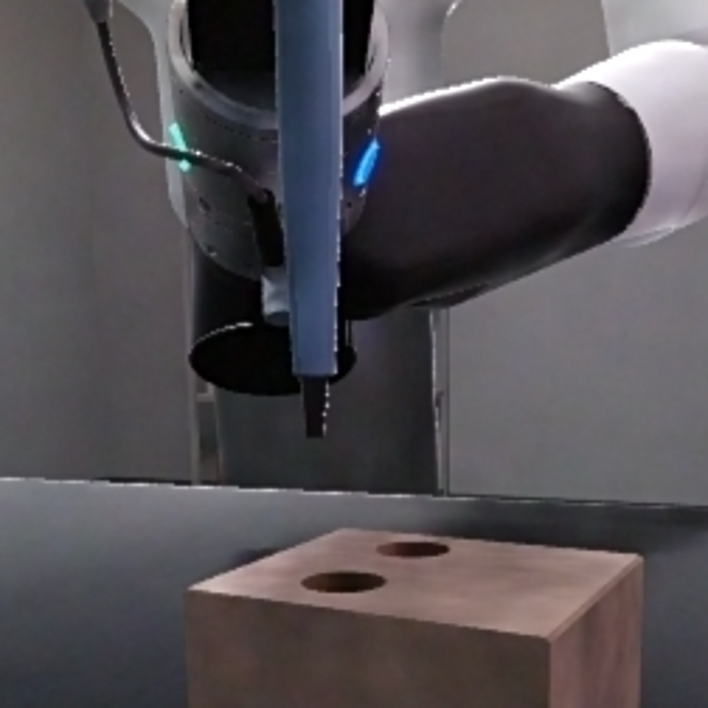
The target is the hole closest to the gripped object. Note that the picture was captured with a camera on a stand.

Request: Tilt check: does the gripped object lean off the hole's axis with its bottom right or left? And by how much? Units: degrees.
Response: 0 degrees

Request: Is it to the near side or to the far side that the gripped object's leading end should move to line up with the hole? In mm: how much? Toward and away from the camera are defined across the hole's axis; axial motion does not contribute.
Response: near side, 2.5 mm

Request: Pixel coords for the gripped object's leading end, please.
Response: [315, 436]

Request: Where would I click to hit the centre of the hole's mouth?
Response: [343, 581]

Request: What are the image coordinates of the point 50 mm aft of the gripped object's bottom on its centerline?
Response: [308, 64]

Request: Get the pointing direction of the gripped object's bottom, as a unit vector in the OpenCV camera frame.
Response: [0.01, 0.99, 0.15]

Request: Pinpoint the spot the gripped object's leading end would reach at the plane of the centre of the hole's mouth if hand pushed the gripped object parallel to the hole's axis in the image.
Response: [318, 578]

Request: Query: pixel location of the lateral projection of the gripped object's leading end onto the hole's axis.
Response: [340, 438]
